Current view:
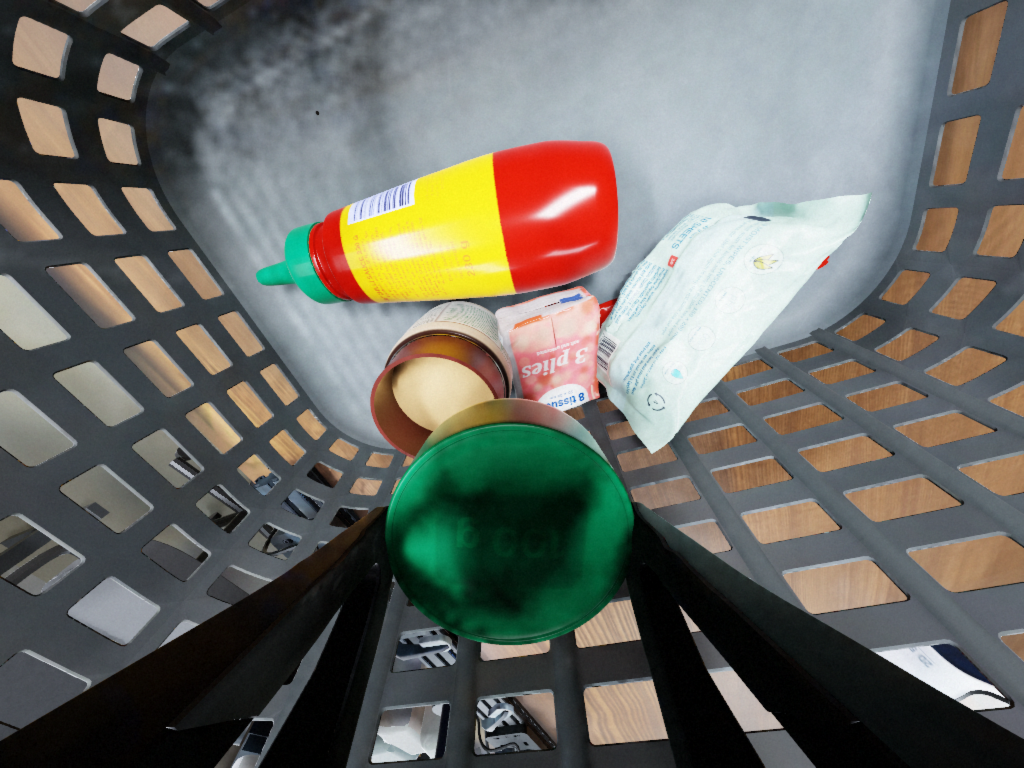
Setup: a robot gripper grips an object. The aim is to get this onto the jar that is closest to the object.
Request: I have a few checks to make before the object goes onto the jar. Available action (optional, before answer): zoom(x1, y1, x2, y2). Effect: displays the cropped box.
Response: zoom(300, 260, 800, 760)
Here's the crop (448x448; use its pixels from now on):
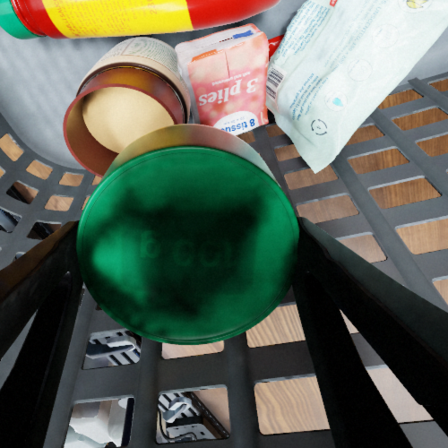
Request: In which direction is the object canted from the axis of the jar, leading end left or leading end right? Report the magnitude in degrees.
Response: Right, 2 deg
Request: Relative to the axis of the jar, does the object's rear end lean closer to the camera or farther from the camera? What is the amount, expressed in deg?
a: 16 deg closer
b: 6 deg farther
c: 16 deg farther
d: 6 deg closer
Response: a
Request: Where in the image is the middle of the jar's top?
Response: (122, 138)
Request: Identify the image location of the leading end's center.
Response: (188, 210)
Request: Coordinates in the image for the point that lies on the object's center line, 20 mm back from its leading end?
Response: (188, 245)
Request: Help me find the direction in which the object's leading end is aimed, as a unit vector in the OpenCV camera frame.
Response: [0.00, -0.20, 0.98]
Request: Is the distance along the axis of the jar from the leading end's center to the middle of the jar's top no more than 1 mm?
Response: No
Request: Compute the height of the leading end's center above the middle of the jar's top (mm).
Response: 43.1 mm
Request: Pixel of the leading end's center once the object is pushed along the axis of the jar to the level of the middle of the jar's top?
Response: (190, 145)
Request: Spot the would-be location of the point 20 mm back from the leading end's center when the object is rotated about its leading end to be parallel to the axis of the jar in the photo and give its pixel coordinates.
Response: (187, 259)
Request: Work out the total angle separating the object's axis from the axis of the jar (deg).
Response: 16 deg
